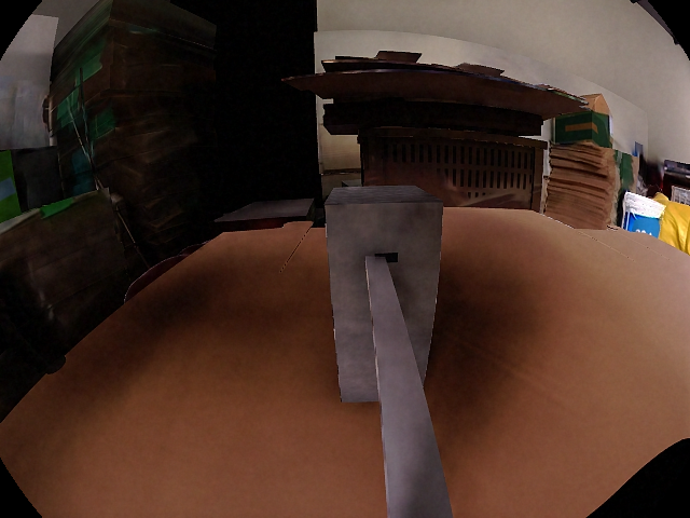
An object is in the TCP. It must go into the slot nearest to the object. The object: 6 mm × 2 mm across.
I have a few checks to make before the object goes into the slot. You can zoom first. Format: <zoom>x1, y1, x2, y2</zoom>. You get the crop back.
<zoom>330, 220, 440, 330</zoom>
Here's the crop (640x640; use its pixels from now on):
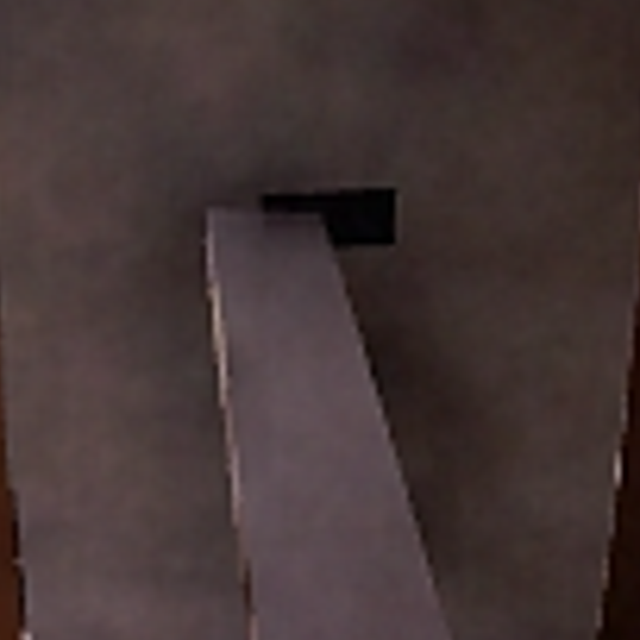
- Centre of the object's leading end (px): [263, 228]
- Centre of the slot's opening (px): [328, 219]
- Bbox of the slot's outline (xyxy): [260, 189, 396, 250]
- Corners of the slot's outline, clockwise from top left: [260, 194], [396, 189], [395, 245], [261, 250]
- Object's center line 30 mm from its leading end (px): [323, 524]
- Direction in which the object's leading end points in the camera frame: [0.03, -0.35, 0.94]
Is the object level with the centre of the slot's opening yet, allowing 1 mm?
Yes
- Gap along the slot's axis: 0 mm
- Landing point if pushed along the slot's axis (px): [263, 227]
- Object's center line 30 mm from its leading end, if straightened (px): [321, 536]
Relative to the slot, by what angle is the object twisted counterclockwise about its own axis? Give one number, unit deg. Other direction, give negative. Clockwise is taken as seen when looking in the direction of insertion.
-3.0
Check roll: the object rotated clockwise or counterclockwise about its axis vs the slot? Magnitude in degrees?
Clockwise, 3.0°
